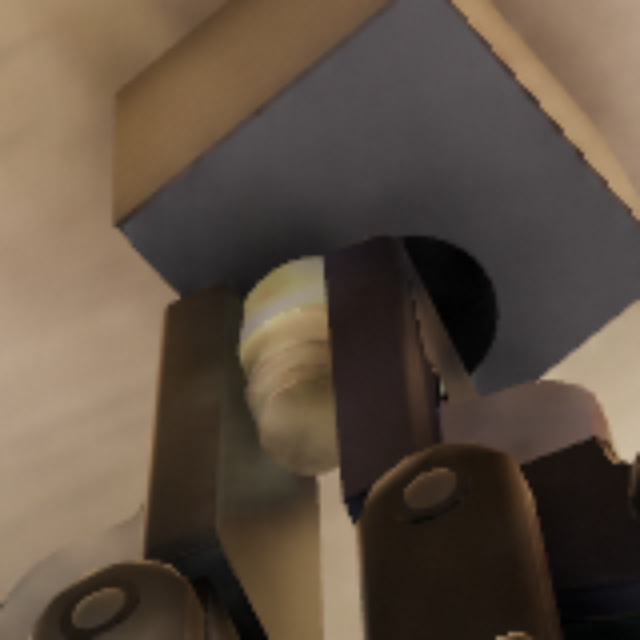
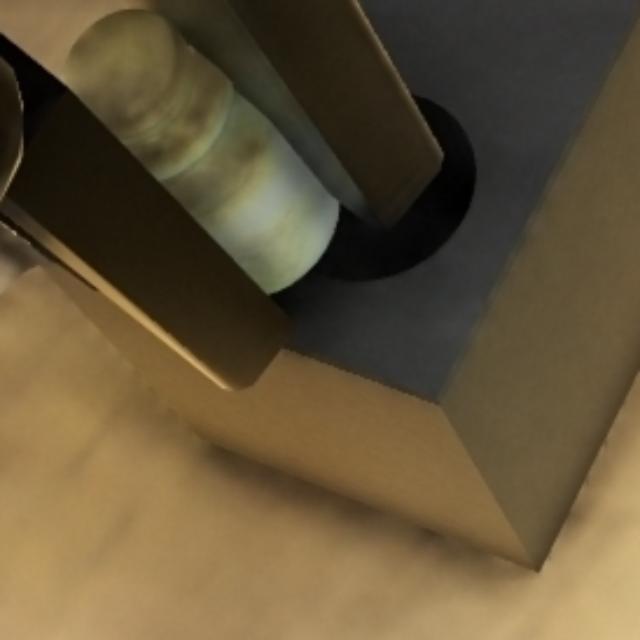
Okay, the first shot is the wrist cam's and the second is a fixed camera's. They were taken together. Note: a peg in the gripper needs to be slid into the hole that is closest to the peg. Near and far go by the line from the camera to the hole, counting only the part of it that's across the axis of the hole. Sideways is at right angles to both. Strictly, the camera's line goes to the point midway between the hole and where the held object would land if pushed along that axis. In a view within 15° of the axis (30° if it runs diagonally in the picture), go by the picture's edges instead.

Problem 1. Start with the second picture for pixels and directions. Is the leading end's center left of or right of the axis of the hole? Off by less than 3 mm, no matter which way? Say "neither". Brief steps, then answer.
Leading end at [261, 220], hole at [371, 185]
Gap along the axis ≈ 1.6 mm
Pushed straight in, it lands at [268, 231]
Its miss has a component of 112.2 px left
Scale that way ≈ 13.37 px/mm
Offset = 112.2 / 13.37 = 8.4 mm
So: Left
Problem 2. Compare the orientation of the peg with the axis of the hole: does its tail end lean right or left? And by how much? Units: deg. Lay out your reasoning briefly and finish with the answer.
Leading end at [261, 220]
20 mm back along its center line: [122, 70]
If it were straight, that would be at [153, 57]
The difference has a component of 33.4 px left
At about 15.64 px/mm, that's 33.4 / 15.64 = 2.1 mm
Its tail end leans asin(2.1 / 20) = 6° that way, so its leading end points right
So: Left, 6°
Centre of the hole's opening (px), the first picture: [410, 318]
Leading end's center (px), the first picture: [317, 324]
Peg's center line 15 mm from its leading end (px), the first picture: [312, 397]
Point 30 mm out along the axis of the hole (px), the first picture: [456, 480]
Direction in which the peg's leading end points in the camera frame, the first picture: [-0.03, -0.22, 0.97]
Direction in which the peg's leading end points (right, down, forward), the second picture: [0.32, 0.25, 0.92]
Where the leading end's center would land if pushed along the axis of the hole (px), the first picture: [316, 316]
